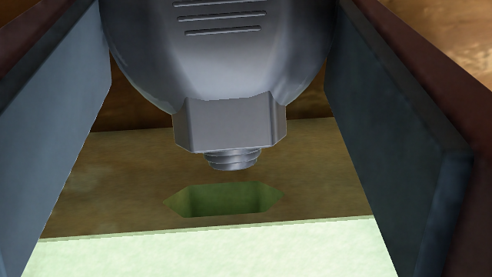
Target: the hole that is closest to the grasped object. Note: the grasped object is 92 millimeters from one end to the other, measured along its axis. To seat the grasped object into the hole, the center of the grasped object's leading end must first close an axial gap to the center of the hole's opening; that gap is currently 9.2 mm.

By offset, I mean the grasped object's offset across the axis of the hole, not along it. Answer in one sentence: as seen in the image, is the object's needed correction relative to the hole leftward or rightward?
Its needed correction is leftward.

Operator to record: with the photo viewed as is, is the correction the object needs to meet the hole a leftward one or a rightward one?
Leftward

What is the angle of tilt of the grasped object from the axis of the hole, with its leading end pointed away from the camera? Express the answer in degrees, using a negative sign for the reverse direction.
1

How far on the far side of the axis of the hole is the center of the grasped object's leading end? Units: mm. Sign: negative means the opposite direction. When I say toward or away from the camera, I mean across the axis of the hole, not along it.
-5.6

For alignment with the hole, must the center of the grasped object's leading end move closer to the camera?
no
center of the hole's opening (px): (223, 197)
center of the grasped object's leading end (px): (232, 163)
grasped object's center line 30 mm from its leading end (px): (221, 11)
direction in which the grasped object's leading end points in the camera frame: [0.07, 0.96, 0.26]
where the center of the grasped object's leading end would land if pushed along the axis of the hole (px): (235, 206)
